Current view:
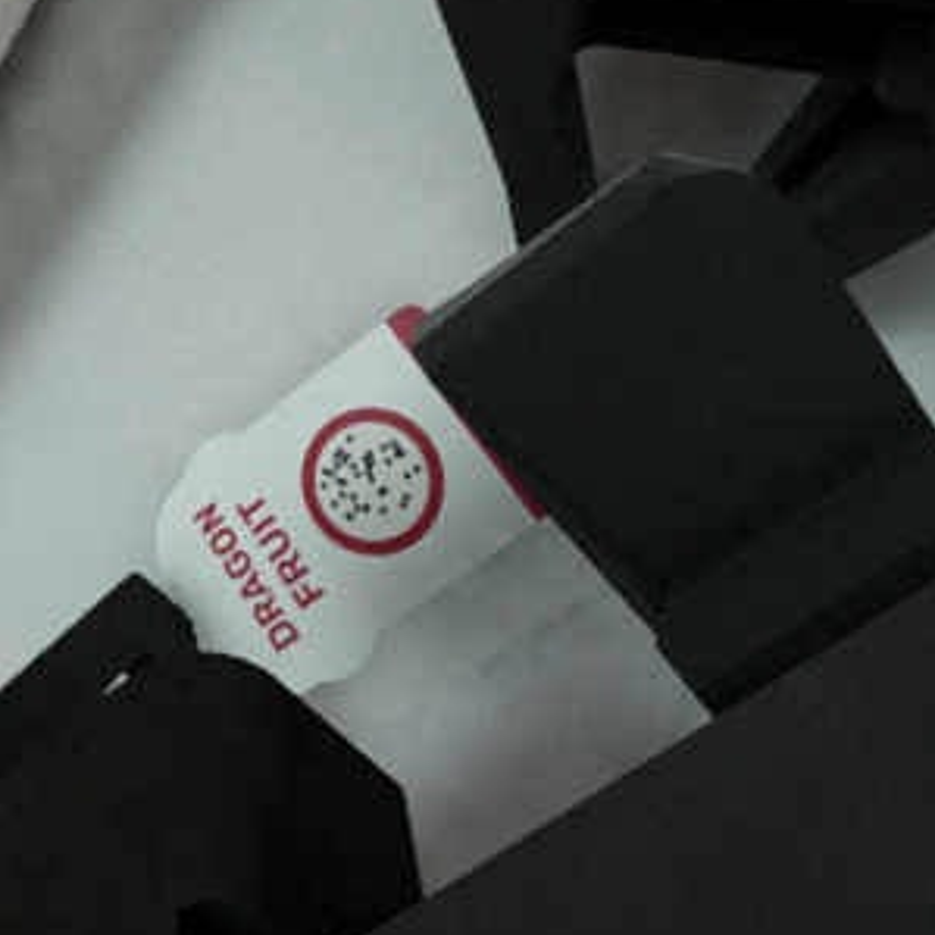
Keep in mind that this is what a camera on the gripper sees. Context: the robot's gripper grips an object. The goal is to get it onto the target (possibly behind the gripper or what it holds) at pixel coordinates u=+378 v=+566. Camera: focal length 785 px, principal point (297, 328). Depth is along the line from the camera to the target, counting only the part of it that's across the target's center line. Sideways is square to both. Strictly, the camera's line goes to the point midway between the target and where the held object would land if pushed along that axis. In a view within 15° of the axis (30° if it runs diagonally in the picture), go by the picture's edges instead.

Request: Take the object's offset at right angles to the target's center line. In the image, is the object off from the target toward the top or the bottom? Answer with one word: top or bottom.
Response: top

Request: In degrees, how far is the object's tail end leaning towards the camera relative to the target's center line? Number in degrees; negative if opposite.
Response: 4.4

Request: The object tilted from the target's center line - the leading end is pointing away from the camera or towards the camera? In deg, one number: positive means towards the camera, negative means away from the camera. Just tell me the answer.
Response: -4.4

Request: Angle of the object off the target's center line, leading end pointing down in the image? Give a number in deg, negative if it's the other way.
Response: -5.0

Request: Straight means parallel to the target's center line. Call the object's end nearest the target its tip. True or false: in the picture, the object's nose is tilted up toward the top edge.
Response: True

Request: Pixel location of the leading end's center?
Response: (330, 513)

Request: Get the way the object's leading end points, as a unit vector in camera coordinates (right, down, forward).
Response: [0.34, 0.07, 0.94]

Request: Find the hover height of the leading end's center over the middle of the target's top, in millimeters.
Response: 20.2

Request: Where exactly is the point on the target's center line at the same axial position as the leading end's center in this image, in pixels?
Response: (335, 585)

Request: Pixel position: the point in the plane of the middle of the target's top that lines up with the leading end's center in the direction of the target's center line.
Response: (373, 502)
